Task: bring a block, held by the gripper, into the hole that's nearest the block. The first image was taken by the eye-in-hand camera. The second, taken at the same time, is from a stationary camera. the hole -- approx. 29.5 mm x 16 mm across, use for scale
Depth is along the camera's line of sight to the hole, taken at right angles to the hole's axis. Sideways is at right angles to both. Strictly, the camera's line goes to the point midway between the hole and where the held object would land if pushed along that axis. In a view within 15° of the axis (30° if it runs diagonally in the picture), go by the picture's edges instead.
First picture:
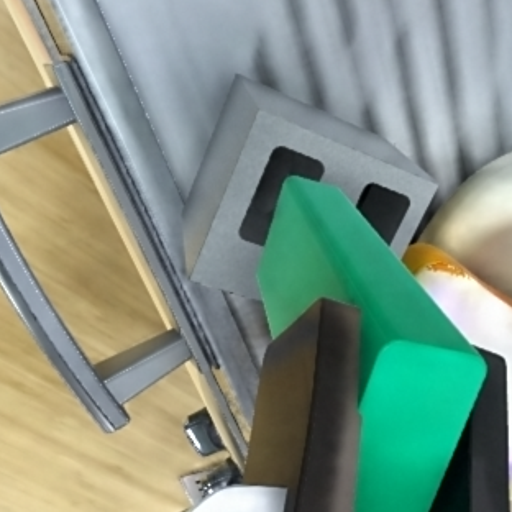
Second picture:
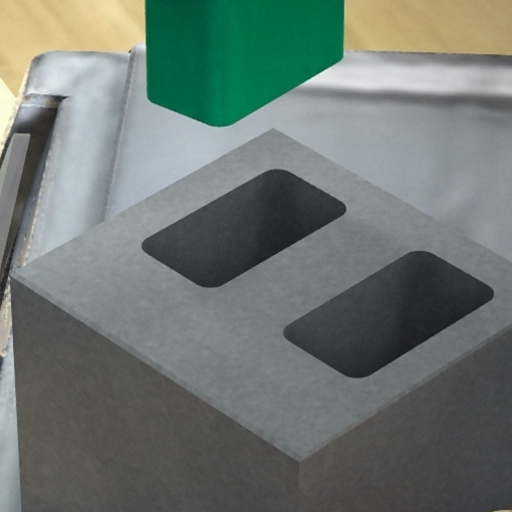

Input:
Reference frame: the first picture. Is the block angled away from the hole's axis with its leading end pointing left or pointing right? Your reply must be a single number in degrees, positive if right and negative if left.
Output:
0
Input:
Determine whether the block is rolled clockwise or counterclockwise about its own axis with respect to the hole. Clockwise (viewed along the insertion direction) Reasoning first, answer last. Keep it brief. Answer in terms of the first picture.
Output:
Across its leading end, its midline runs from (269, 228) to (327, 242)
Matched to the hole, that would run from (270, 225) to (326, 245)
So it's rolled about 6° counterclockwise
Answer: Counterclockwise
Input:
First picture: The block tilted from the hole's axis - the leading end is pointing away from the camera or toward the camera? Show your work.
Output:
If it were straight, the block would be seen about 25° from end-on
It's seen about 20° from end-on
Its tail end leans 25 - 20 = 5° toward the camera, so its leading end points away from the camera
Answer: Away
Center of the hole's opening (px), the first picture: (281, 200)
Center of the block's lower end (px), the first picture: (299, 235)
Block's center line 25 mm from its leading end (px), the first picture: (316, 270)
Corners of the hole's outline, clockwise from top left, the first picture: (275, 143), (327, 163), (286, 254), (235, 237)
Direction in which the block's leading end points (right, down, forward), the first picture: [-0.25, -0.35, 0.90]
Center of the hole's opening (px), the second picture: (244, 227)
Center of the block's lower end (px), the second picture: (246, 77)
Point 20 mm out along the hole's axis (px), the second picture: (244, 113)
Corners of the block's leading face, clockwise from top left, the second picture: (139, 99), (268, 26), (351, 56), (222, 132)
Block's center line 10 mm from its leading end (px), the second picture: (245, 14)
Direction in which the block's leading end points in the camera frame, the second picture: [0.03, 0.85, 0.53]
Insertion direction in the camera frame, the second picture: [0.03, 0.80, 0.60]
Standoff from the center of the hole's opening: 26.1 mm
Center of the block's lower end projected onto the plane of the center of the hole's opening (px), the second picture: (245, 227)
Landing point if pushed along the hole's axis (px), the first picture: (282, 200)
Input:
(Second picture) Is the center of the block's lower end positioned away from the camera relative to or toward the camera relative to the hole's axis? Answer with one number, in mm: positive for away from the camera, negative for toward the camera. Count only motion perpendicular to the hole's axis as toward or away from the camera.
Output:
0.0
